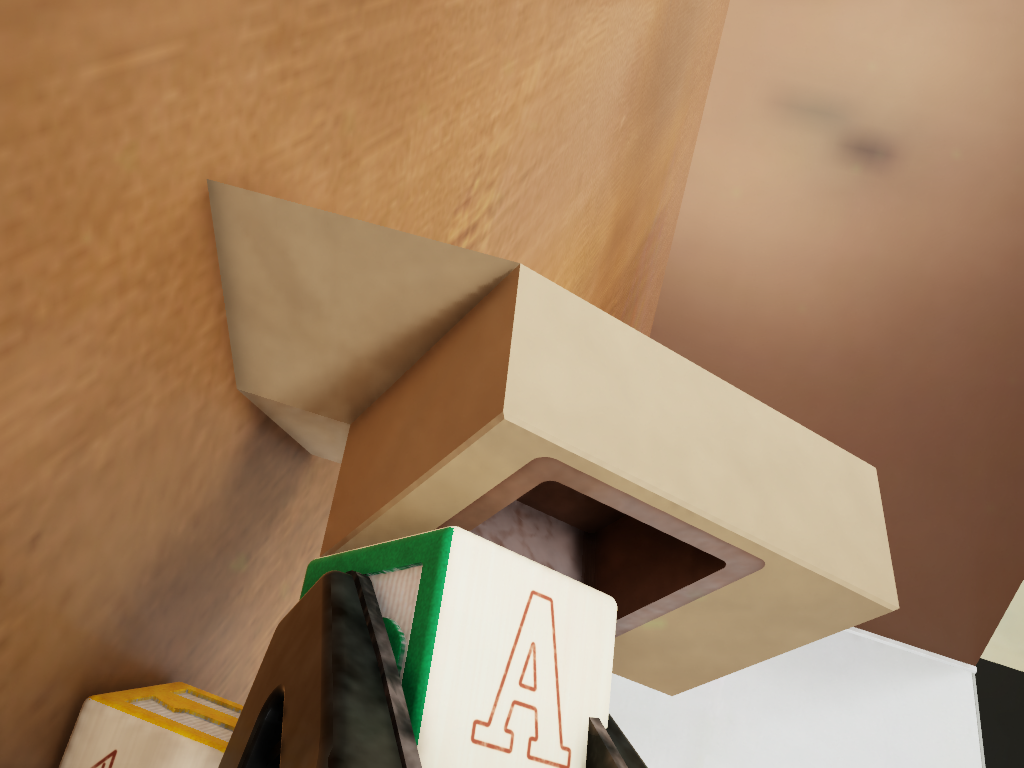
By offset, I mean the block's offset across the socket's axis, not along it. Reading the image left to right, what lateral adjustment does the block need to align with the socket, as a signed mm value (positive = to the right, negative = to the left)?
+15 mm
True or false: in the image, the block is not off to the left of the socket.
False
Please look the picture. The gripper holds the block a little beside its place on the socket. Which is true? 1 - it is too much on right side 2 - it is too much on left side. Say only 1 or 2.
2
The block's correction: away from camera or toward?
Away from the camera.
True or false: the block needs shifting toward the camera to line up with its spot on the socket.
False
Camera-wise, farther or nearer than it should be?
Nearer
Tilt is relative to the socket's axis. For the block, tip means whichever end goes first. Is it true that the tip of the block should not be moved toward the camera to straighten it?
Yes
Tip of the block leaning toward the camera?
Yes
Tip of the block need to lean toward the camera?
No
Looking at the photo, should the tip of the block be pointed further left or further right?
It should be pointed further left.
